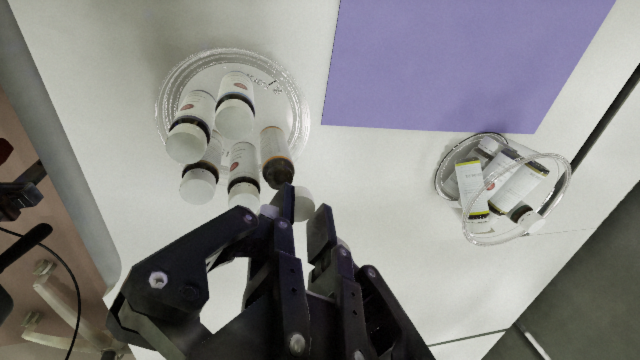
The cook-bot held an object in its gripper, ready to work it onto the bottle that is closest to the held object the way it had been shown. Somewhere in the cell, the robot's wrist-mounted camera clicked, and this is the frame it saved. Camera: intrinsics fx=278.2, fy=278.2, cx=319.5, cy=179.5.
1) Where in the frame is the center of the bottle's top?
(280, 179)
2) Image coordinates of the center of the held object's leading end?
(297, 198)
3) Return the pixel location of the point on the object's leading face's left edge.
(282, 201)
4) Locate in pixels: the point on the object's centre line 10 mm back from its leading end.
(298, 206)
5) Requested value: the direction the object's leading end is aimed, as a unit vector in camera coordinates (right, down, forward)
[-0.19, -0.50, 0.85]
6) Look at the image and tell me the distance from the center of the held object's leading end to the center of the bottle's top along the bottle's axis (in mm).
14.2 mm
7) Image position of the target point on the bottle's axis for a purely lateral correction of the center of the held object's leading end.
(282, 191)
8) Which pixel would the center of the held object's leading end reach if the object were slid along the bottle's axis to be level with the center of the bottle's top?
(294, 186)
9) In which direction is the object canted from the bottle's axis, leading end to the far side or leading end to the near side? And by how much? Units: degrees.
Far side, 5°
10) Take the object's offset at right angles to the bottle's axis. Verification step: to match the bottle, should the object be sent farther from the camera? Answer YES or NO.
NO
